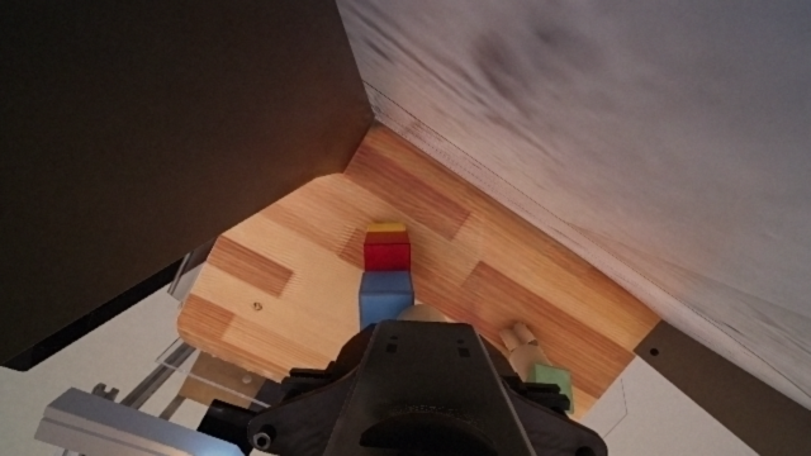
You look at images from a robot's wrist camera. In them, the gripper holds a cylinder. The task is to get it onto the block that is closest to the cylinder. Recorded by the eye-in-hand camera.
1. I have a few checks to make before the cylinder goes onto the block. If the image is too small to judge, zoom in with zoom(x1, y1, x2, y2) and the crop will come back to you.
zoom(270, 240, 460, 430)
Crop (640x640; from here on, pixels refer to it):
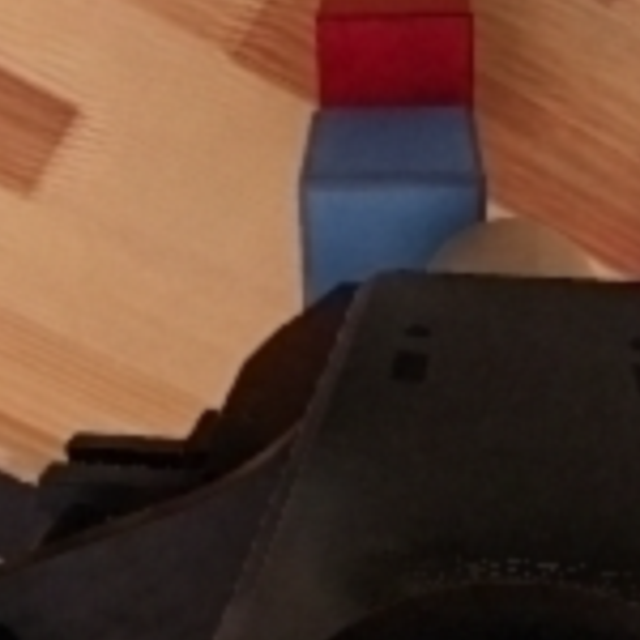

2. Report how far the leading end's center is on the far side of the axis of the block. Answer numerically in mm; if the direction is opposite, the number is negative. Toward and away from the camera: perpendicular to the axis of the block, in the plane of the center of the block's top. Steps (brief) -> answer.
Leading end at (510, 305), block at (394, 260)
Gap along the axis ≈ 4.0 mm
Pushed straight on, it lands at (507, 290)
Its miss has a component of 42.4 px to the far side
Scale that way ≈ 5.36 px/mm
Offset = 42.4 / 5.36 = 7.9 mm
Answer: 7.9

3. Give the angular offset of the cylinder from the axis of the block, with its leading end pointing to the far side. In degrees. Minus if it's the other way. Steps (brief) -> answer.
If it were straight, the cylinder would be seen about 36° from end-on
It's seen about 23° from end-on
Its tail end leans 36 - 23 = 13° to the near side, so its leading end points to the far side
Answer: 13
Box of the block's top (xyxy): [296, 176, 487, 341]
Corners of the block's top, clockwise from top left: (296, 181), (487, 176), (486, 334), (304, 341)
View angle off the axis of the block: 32°
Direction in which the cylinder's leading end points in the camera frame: [0.05, -0.07, 1.00]
